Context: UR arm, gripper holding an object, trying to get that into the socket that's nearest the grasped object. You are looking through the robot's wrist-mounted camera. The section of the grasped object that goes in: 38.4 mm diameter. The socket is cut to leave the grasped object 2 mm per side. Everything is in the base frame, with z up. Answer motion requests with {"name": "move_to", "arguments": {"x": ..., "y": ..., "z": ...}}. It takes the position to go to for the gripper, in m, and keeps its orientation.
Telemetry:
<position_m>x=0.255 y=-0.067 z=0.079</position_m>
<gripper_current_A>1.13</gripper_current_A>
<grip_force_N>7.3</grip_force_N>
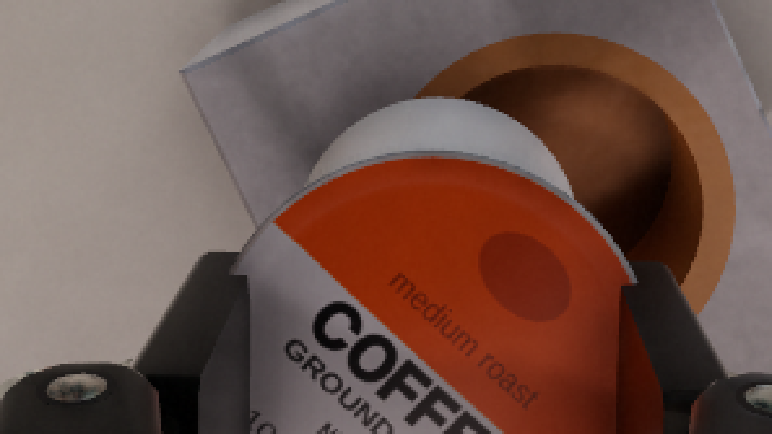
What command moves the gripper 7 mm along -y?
{"name": "move_to", "arguments": {"x": 0.255, "y": -0.074, "z": 0.079}}

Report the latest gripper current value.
1.13 A
